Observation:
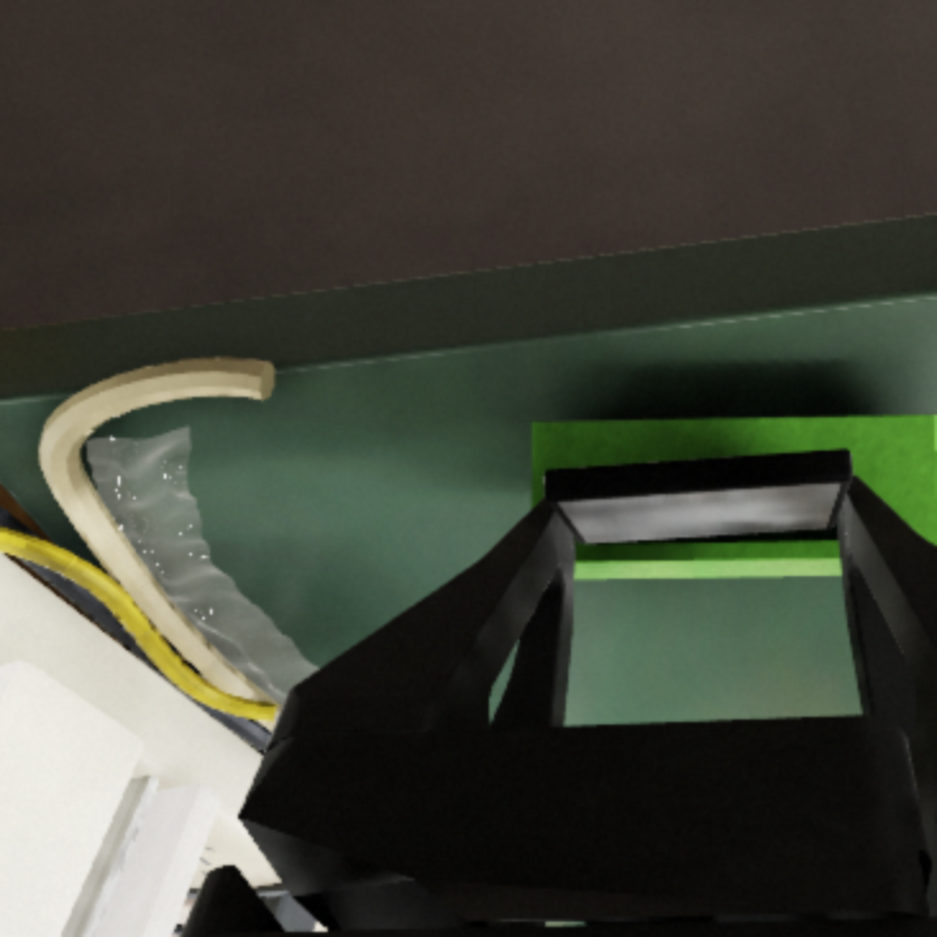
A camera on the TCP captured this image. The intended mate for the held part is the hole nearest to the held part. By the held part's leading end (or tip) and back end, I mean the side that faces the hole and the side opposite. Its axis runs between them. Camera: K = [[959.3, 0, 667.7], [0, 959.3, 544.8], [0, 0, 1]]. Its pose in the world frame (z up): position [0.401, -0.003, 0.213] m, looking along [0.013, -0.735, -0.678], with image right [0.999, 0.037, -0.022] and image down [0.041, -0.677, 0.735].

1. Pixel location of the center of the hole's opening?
[715, 521]
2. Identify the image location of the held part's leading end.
[705, 523]
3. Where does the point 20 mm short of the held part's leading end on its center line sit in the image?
[700, 495]
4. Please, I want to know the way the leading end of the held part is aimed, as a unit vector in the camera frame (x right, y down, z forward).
[0.08, 0.22, 0.97]
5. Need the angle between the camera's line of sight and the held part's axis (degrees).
14
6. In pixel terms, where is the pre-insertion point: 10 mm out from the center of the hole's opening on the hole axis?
[716, 511]
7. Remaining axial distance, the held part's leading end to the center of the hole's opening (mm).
Can't tell exactly from nearly end-on: roughly 0 to 13 mm. A look from the side would help.
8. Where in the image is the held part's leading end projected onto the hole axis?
[715, 518]
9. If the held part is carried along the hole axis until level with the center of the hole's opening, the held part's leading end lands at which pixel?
[705, 525]
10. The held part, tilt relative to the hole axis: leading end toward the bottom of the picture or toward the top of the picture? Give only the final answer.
down
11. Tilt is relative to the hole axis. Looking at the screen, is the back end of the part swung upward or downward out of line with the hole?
upward
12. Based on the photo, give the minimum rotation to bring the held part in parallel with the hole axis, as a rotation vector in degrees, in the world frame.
[4, 2, -3]
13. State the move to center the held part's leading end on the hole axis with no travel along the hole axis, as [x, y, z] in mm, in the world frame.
[2.0, 0.6, -0.8]
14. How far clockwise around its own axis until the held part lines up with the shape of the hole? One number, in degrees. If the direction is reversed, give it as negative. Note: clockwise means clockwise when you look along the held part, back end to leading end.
2
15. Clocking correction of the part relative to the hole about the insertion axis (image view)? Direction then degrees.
CW 2 deg
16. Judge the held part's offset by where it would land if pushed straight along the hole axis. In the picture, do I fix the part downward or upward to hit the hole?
Fix it upward in the picture.
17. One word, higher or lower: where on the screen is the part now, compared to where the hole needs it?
lower
